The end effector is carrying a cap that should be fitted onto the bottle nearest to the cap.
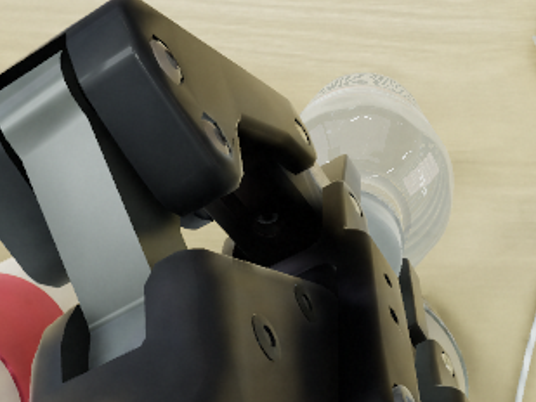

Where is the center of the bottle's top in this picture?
[356, 225]
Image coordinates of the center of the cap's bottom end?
[347, 242]
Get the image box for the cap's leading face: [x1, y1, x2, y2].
[290, 188, 404, 293]
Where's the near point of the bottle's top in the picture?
[360, 181]
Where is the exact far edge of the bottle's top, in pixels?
[352, 268]
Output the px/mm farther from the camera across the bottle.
3.4
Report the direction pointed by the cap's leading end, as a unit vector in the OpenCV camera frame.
[0.06, -0.32, 0.95]
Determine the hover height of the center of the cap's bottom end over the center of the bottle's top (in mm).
15.1 mm
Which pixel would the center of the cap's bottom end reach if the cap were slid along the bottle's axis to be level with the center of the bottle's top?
[348, 225]
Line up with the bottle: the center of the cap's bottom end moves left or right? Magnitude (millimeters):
Right, 2.2 mm
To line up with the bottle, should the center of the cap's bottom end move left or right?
Right
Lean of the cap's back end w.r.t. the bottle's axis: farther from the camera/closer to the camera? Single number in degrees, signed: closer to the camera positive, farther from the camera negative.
-4.4
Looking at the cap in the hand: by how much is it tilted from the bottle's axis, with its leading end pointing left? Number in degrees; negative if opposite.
1.0
